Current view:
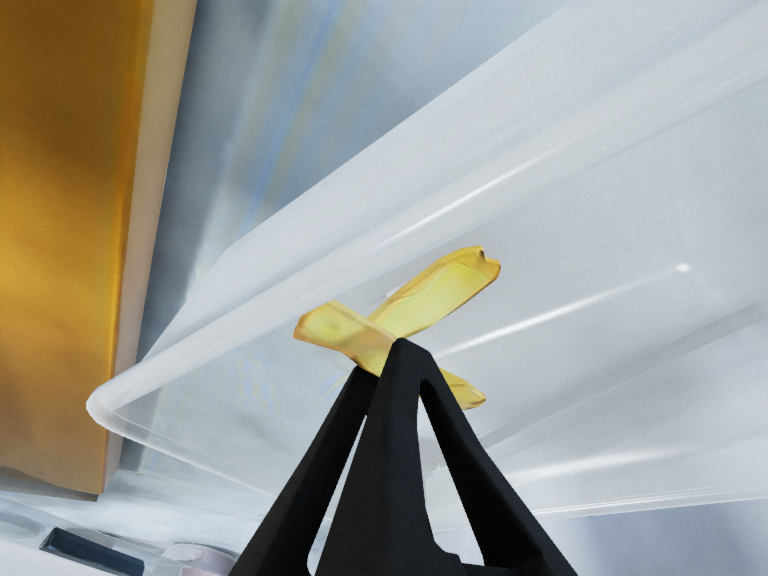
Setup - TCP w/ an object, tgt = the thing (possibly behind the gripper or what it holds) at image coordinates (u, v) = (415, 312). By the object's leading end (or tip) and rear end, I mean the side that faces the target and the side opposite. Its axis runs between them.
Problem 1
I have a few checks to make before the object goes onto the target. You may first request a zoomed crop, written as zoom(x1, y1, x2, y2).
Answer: zoom(250, 150, 550, 450)
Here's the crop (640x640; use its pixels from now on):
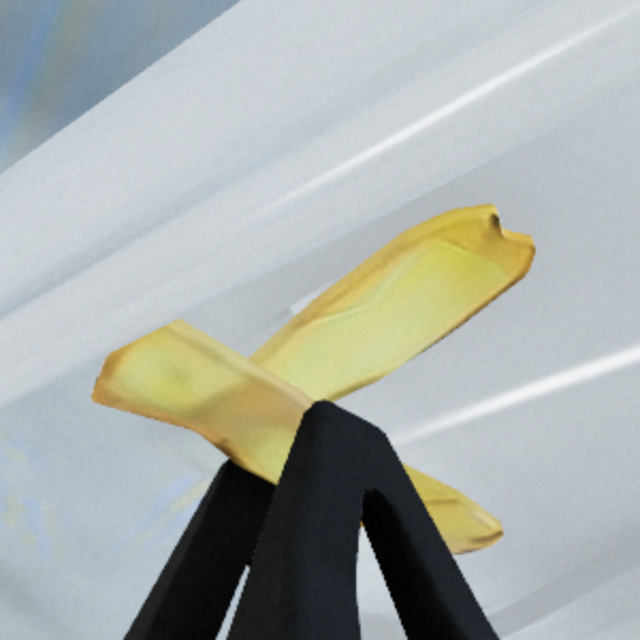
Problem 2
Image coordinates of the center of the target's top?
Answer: (353, 345)
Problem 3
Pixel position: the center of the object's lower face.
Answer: (319, 457)
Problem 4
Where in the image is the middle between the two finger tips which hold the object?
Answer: (301, 445)
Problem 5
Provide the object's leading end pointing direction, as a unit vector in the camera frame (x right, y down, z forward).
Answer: [0.03, -0.70, 0.71]
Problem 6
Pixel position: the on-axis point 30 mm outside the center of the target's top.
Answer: (355, 483)
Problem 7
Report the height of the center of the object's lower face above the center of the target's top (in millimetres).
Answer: 27.2
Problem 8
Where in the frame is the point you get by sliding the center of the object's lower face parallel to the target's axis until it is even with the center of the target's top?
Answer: (322, 335)
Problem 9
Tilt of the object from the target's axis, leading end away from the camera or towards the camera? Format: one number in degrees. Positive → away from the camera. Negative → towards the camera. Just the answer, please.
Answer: -0.2
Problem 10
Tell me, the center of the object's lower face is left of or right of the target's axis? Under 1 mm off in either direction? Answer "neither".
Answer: Left
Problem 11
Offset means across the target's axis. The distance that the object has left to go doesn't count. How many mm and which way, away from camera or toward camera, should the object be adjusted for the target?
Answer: 2.9 mm away from the camera.
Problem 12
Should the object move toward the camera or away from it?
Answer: away
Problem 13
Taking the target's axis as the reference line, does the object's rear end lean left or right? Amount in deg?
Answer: 1.4 degrees right
